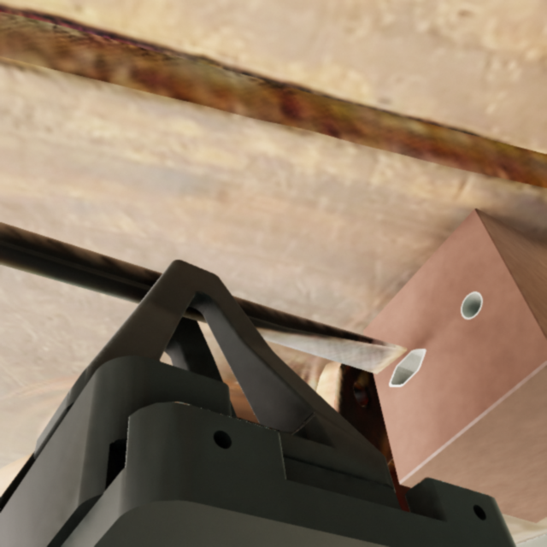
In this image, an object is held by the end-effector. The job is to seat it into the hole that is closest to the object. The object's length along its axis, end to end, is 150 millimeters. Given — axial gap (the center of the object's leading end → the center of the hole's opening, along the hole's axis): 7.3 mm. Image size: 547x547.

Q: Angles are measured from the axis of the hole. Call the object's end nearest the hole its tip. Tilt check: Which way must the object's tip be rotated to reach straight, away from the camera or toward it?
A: The tip must be rotated 7° toward the camera.

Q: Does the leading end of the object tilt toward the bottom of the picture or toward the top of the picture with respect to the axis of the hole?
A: up

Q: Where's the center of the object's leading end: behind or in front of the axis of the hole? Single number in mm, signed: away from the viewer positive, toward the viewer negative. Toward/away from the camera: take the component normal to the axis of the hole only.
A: -0.2

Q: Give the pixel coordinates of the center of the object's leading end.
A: x=391, y=361

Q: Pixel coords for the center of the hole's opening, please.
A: x=407, y=368

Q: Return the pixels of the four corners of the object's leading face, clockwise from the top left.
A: x=375, y=371, x=406, y=347, x=407, y=350, x=376, y=374

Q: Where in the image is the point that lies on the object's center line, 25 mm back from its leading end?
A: x=335, y=344

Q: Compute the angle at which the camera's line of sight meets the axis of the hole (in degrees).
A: 54

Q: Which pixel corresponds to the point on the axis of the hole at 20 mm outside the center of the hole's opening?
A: x=361, y=351

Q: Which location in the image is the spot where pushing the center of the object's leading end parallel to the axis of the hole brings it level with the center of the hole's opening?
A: x=407, y=367

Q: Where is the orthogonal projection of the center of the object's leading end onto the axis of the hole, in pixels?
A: x=390, y=362

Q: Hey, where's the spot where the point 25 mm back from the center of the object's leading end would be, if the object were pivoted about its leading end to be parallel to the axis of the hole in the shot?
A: x=331, y=339
